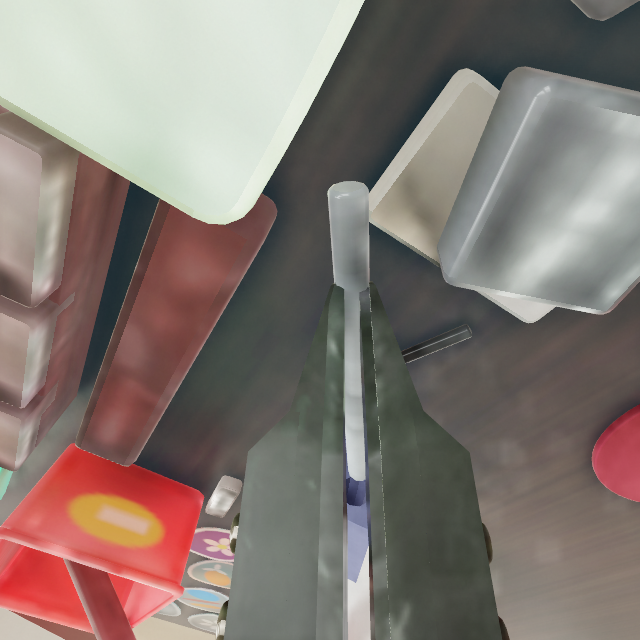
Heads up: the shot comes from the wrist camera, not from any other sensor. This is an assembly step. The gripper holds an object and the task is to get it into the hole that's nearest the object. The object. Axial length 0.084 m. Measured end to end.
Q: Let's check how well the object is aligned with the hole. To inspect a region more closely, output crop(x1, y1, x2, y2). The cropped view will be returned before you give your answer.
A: crop(280, 390, 440, 550)
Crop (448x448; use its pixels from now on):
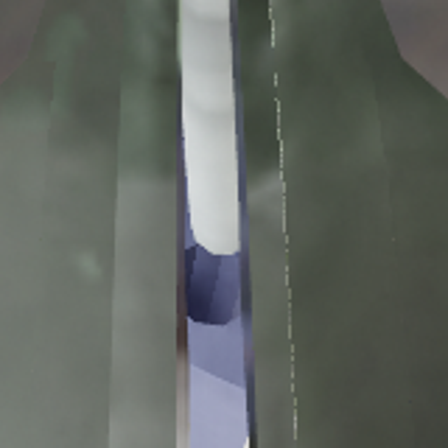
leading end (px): (222, 229)
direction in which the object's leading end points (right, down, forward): [0.09, 0.78, 0.62]
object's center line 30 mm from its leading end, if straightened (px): (264, 45)
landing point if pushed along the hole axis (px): (213, 269)

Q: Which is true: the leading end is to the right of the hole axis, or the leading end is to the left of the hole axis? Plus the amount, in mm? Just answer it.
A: 0 mm

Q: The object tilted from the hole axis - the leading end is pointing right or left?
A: right

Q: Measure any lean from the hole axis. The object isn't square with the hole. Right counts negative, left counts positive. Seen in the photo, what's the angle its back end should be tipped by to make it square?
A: -8°

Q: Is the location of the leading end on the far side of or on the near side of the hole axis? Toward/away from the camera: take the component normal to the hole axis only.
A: far side

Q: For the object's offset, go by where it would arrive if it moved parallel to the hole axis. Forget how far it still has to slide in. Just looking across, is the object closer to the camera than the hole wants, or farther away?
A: farther away
